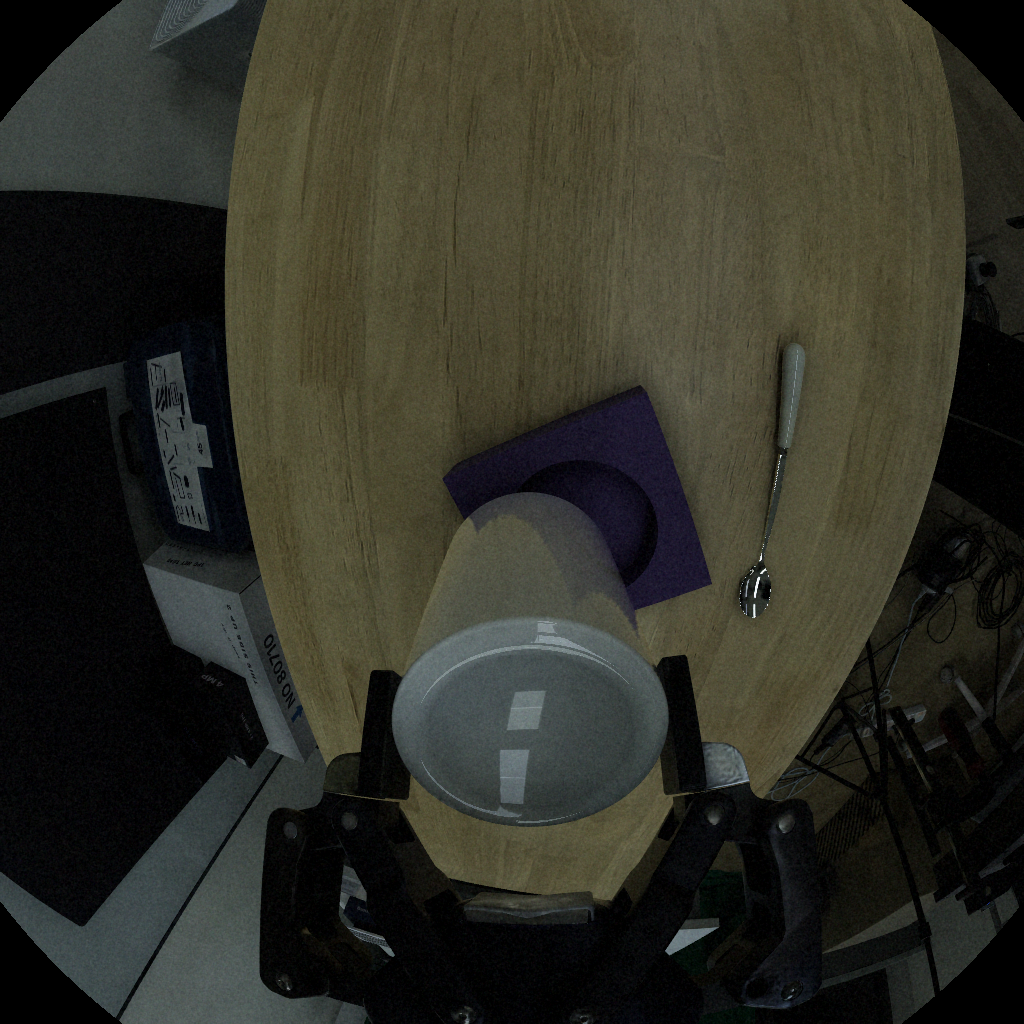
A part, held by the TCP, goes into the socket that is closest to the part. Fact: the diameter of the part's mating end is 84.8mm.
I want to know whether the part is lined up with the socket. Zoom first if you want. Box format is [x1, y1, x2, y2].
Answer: [290, 350, 810, 870]
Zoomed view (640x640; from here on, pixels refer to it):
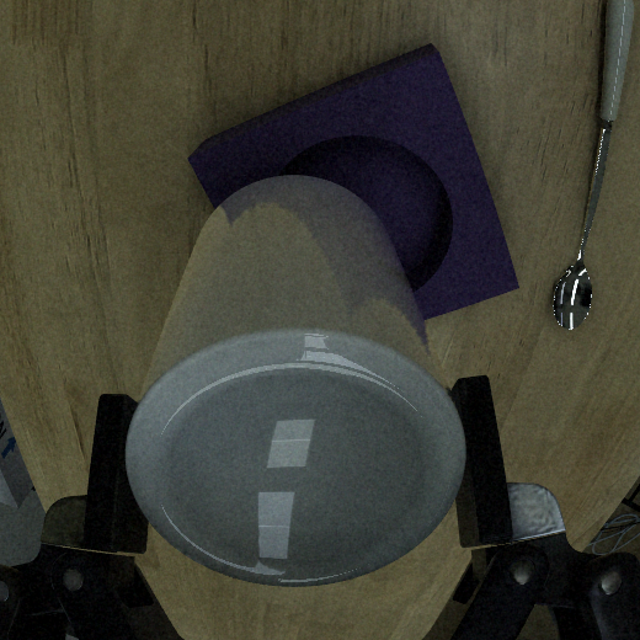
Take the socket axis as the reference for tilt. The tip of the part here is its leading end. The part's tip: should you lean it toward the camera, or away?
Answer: toward
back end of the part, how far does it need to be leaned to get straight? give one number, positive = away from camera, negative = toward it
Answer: +13.6°
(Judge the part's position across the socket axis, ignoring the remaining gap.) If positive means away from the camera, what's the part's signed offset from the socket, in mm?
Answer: +11.3 mm
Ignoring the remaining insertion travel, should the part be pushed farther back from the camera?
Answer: No.
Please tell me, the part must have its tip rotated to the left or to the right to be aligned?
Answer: To the right.
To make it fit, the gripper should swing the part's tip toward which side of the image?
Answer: Right
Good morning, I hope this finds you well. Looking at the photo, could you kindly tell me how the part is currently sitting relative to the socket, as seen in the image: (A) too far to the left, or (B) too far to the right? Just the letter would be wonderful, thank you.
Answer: A
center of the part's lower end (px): (294, 277)
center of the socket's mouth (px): (358, 228)
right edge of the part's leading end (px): (395, 290)
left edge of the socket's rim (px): (263, 212)
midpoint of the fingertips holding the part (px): (292, 366)
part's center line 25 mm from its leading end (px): (294, 299)
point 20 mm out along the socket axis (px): (356, 249)
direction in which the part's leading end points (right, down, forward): [0.03, -0.19, 0.98]
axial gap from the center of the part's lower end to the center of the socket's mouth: 31.5 mm
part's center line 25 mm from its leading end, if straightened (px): (285, 312)
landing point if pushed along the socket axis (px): (303, 241)
